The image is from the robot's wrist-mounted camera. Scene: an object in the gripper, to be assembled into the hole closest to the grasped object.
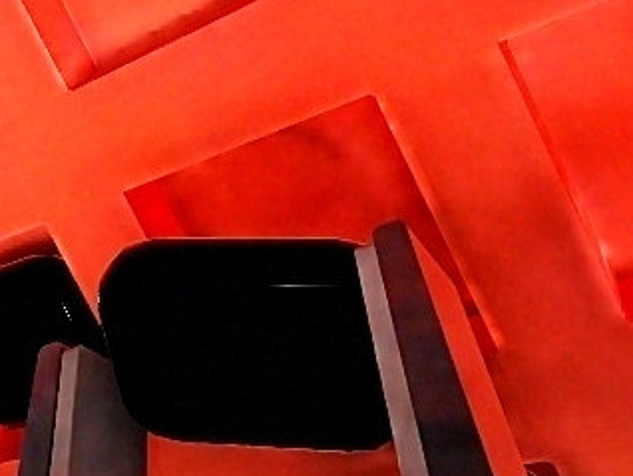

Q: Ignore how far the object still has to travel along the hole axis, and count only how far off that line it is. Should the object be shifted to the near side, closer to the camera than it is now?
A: No
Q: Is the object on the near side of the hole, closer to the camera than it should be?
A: Yes
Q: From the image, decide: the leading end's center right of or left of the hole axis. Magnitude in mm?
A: 2.5 mm left
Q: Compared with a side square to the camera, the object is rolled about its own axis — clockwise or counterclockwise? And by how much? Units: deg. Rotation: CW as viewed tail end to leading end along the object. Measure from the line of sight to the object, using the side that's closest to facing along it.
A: 12.1° counterclockwise
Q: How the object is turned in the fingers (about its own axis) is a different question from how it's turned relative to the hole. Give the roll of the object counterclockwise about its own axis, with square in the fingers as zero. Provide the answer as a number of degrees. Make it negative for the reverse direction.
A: -23.6
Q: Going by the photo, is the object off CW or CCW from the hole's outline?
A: It's off 23.5° CW.
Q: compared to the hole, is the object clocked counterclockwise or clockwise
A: clockwise
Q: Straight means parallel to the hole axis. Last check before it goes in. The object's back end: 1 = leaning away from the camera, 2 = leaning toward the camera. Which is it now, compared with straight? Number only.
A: 1
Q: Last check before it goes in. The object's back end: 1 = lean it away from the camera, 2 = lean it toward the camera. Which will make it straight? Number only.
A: 2
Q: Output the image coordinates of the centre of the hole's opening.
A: [298, 267]
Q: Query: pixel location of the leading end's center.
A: [257, 320]
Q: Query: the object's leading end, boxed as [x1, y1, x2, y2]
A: [117, 230, 401, 402]
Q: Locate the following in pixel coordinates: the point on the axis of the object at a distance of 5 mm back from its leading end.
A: [254, 347]
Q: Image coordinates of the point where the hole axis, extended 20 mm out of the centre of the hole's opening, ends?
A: [269, 336]
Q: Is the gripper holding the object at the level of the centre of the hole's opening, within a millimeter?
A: No
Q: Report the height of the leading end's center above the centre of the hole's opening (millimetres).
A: 20.6
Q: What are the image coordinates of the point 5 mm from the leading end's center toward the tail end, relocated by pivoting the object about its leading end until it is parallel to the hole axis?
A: [248, 341]
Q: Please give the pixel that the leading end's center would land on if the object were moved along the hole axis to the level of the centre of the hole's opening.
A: [289, 252]
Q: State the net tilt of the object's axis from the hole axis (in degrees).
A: 14.0
